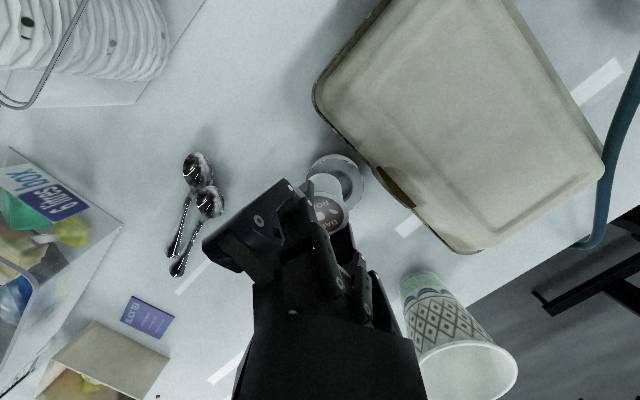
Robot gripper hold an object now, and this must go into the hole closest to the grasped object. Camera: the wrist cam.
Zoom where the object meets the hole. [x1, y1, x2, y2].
[260, 140, 370, 250]
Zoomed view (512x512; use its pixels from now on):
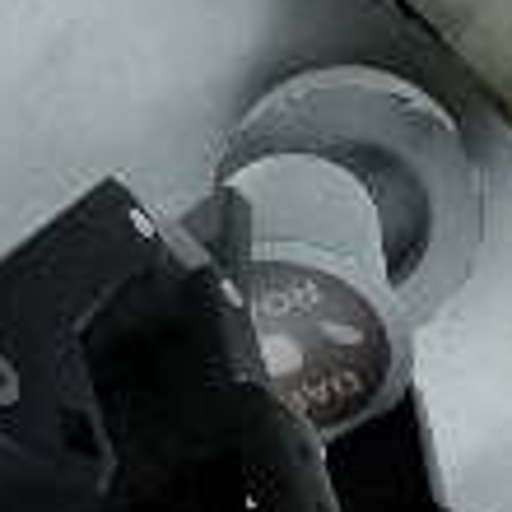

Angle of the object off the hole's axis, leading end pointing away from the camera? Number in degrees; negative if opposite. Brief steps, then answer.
Leading end at [295, 226]
30 mm back along its center line: [284, 306]
If it were straight, that would be at [288, 273]
The difference has a component of 34.8 px away from the camera
At about 4.68 px/mm, that's 34.8 / 4.68 = 7.4 mm
Its back end leans asin(7.4 / 30) = 14° that way, so its leading end points toward the camera
So: -14

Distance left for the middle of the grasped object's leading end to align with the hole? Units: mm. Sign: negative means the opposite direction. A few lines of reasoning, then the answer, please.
Leading end at [295, 226], hole at [344, 223]
Gap along the axis ≈ 5.8 mm
Pushed straight in, it lands at [296, 218]
Its miss has a component of 48.7 px left
Scale that way ≈ 4.38 px/mm
Offset = 48.7 / 4.38 = 11.1 mm
So: -11.1
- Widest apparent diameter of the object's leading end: 166 px
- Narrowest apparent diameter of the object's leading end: 138 px
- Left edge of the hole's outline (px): [257, 216]
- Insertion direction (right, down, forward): [0.06, -0.36, 0.93]
